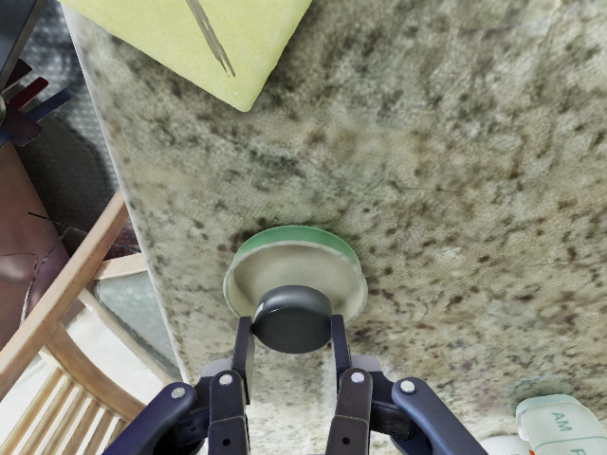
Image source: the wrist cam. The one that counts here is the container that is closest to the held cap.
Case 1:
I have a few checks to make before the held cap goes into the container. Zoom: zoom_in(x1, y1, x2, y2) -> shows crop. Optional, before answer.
zoom_in(160, 180, 430, 450)
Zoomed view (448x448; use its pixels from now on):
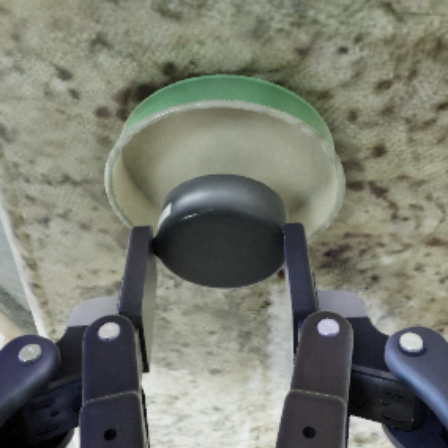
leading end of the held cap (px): (224, 215)
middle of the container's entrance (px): (224, 193)
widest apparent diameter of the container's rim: 227 px
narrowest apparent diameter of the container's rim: 151 px
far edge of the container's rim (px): (220, 260)
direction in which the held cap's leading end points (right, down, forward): [0.01, -0.63, 0.78]
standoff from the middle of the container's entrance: 2.3 mm
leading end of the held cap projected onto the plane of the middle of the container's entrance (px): (224, 210)
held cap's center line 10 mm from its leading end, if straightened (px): (222, 242)
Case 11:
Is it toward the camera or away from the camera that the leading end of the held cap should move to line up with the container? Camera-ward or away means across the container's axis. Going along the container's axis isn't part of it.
toward
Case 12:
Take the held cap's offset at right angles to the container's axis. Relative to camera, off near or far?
Far
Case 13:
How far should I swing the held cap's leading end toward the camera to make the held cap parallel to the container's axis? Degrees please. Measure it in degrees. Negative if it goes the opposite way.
-0.2
